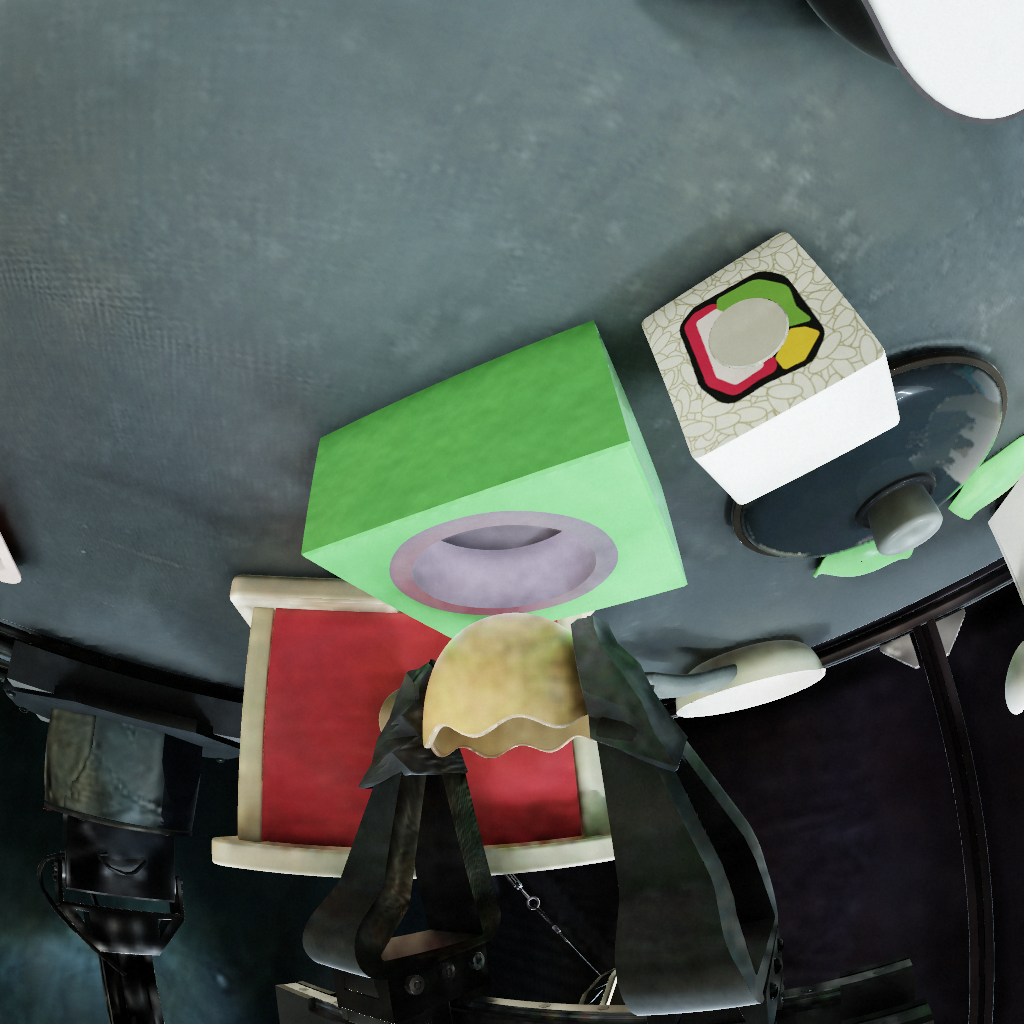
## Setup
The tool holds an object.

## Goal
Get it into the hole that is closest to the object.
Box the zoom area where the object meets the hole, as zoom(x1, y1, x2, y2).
zoom(320, 400, 670, 750)
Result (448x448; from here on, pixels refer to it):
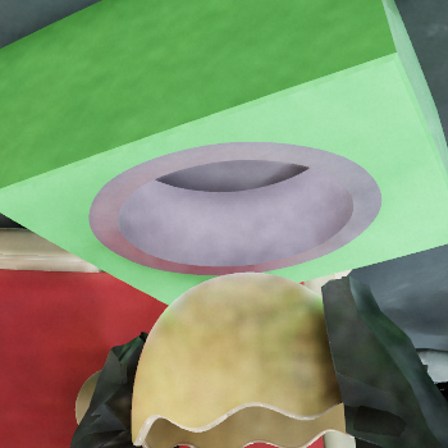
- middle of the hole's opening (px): (236,221)
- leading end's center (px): (241,281)
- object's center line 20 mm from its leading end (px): (249,383)
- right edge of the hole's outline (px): (352,211)
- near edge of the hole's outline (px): (231,160)

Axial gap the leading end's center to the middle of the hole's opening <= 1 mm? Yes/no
no
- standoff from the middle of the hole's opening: 0.0078 m
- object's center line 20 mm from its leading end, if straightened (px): (249,383)
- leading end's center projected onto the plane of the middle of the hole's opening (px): (237,243)
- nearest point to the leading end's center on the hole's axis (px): (239,261)

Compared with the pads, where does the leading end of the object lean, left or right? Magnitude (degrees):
1° right

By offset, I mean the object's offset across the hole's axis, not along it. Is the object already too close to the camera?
No

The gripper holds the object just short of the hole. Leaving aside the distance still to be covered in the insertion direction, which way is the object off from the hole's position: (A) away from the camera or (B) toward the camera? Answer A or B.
A
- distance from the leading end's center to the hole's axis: 0.0098 m
